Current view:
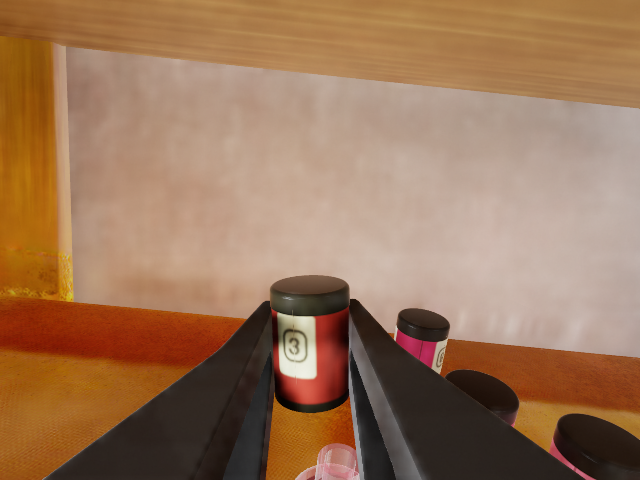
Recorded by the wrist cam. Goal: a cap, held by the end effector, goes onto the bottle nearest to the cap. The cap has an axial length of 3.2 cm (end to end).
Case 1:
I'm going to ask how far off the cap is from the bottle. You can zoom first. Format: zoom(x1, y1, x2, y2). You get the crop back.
zoom(220, 190, 510, 480)
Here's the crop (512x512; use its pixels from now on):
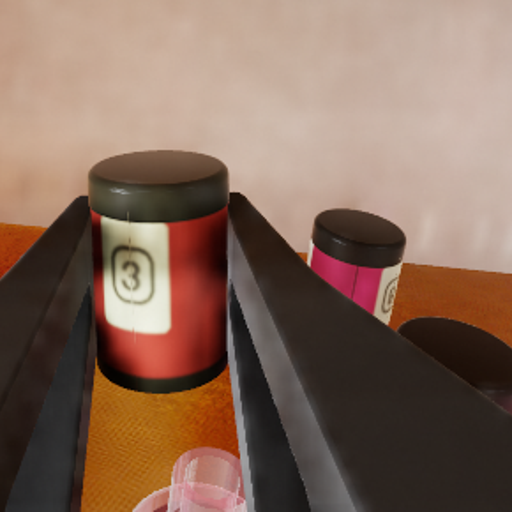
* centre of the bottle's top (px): (212, 476)
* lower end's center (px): (163, 354)
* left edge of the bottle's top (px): (172, 469)
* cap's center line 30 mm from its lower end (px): (158, 176)
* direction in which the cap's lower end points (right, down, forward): [0.02, 0.99, 0.16]
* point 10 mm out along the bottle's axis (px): (220, 424)
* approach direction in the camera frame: [-0.11, 0.97, 0.23]
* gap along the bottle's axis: 18 mm
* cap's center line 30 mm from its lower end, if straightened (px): (184, 182)
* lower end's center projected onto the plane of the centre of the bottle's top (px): (151, 449)

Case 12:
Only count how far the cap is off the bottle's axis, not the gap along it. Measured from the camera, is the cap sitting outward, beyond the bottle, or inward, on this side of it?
Outward

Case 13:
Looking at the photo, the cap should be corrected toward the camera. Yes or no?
Yes

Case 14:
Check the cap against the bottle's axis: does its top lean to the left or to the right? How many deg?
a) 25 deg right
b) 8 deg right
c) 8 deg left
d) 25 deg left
c

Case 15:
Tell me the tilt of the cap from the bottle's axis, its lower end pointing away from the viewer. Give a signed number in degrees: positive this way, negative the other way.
-3
